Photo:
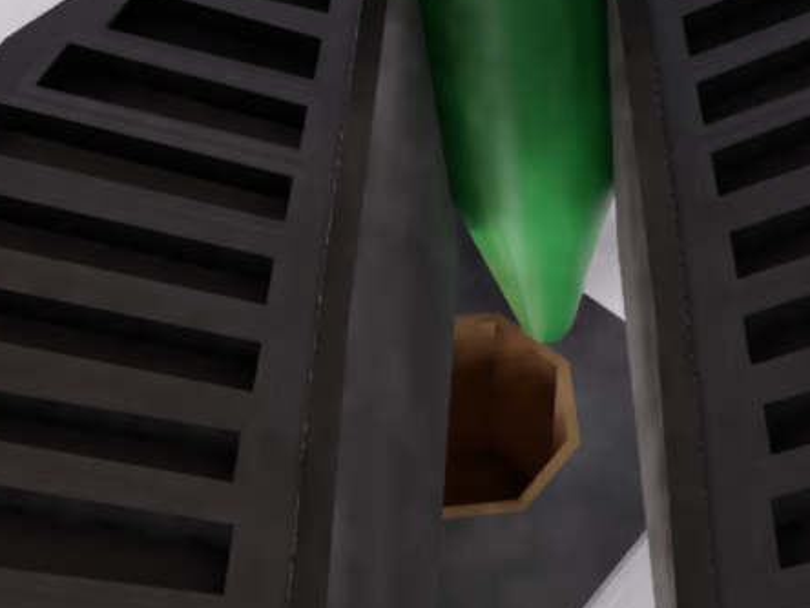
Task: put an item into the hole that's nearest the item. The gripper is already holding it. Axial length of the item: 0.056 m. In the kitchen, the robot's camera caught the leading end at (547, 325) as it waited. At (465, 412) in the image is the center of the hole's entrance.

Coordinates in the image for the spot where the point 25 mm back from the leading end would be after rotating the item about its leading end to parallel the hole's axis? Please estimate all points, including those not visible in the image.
(559, 105)
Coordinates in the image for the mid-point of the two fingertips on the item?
(521, 63)
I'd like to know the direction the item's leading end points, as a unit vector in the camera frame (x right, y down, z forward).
[0.07, 0.60, 0.80]
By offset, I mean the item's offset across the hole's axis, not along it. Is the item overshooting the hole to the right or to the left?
right
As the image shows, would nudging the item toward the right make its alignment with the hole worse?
Yes
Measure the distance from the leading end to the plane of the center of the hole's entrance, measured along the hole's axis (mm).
3.9 mm
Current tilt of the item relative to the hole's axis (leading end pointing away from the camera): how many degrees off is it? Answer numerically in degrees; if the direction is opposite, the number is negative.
-6
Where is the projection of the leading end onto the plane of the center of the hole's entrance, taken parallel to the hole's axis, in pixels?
(546, 353)
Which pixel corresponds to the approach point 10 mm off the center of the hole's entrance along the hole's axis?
(463, 341)
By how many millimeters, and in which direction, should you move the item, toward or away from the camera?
4.3 mm toward the camera
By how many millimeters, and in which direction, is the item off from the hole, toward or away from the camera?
4.3 mm away from the camera
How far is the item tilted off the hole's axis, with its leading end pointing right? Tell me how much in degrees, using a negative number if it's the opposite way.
5
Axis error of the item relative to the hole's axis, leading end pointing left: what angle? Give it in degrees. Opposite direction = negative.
-5
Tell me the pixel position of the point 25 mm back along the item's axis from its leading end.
(522, 65)
